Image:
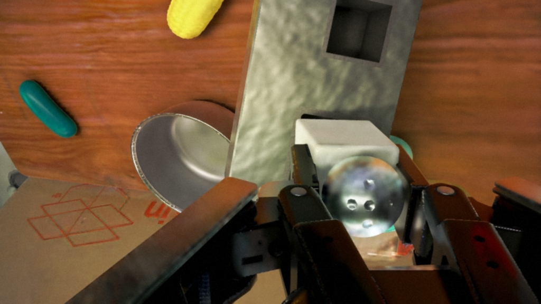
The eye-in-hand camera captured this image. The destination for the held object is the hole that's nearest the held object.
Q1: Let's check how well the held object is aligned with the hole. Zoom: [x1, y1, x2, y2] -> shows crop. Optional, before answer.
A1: [240, 40, 490, 290]
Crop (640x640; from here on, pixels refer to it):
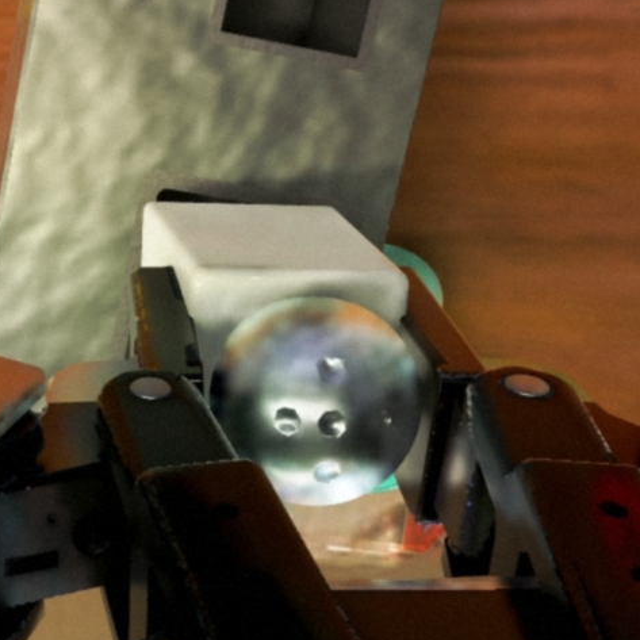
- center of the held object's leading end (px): (234, 298)
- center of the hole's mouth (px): (233, 299)
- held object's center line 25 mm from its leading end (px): (257, 327)
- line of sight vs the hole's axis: 19°
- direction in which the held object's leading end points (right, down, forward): [-0.01, -0.17, 0.98]
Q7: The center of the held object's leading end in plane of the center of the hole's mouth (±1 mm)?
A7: no
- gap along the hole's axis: 15.6 mm
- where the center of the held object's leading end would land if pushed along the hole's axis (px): (215, 280)
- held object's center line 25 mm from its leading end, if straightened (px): (273, 333)
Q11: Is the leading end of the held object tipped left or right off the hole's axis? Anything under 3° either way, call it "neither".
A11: right
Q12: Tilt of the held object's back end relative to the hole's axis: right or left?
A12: left
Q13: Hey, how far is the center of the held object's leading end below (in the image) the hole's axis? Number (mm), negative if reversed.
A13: -3.9
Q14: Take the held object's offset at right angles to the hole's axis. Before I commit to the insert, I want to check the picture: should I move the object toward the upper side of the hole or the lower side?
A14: Move it toward the lower side in the picture.
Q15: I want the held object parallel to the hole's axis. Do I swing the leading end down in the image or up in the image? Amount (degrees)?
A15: up, 3°
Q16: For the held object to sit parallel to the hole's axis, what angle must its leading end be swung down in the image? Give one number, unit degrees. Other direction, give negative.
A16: -3
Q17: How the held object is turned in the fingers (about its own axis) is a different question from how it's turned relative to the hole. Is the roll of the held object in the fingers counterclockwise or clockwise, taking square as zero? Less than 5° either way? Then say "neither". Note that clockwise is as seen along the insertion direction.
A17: neither
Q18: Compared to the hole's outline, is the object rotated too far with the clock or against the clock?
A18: against
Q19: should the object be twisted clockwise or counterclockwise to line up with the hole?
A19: clockwise
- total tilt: 7°
